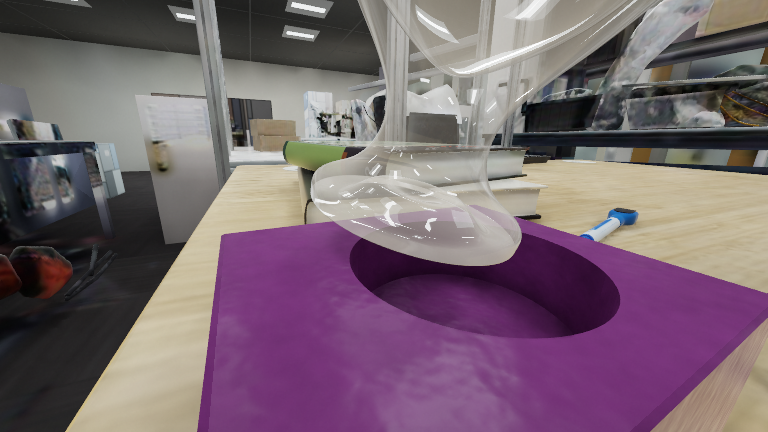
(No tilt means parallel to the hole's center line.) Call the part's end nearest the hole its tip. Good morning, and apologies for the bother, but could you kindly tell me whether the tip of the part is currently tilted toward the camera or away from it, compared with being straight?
Away
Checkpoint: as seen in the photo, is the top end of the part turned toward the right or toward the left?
right
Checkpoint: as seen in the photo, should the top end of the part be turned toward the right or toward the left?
left
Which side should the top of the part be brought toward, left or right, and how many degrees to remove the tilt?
Left, 14°
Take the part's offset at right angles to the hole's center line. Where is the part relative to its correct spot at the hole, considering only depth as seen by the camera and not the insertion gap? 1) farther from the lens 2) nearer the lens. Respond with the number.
1
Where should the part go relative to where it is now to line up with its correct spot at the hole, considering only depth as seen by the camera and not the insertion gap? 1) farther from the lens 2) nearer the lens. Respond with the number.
2
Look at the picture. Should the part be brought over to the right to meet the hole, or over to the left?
right
